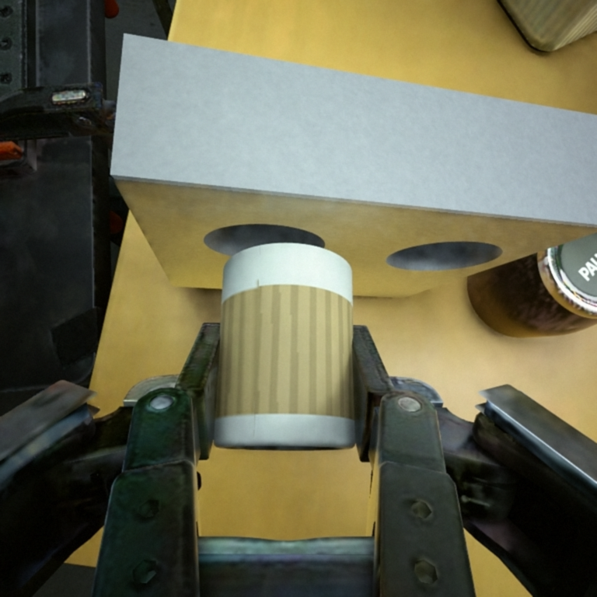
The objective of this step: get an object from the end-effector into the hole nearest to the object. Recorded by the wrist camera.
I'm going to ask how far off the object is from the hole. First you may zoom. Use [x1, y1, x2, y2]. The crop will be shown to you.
[150, 120, 500, 470]
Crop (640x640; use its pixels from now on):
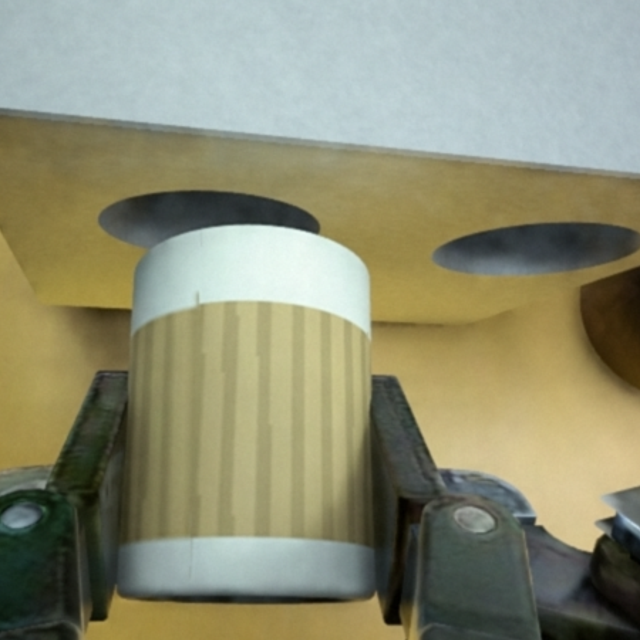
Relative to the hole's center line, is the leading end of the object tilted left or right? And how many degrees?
Right, 1 deg
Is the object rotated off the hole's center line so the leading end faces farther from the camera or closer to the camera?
Farther
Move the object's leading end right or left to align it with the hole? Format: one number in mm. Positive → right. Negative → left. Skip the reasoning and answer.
-8.2
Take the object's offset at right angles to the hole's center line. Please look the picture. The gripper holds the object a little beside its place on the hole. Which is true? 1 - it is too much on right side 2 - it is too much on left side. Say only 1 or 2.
1
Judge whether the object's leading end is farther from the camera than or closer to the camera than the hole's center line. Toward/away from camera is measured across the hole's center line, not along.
Closer
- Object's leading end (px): [252, 285]
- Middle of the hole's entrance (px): [210, 228]
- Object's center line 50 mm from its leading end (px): [246, 572]
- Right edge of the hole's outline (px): [319, 232]
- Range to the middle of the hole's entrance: 14.5 cm
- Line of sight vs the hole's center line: 73 deg
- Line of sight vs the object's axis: 64 deg
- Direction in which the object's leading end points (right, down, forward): [0.01, -0.92, 0.39]
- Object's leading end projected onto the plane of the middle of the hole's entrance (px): [253, 212]
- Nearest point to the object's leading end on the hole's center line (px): [208, 296]
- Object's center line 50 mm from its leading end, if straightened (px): [247, 569]
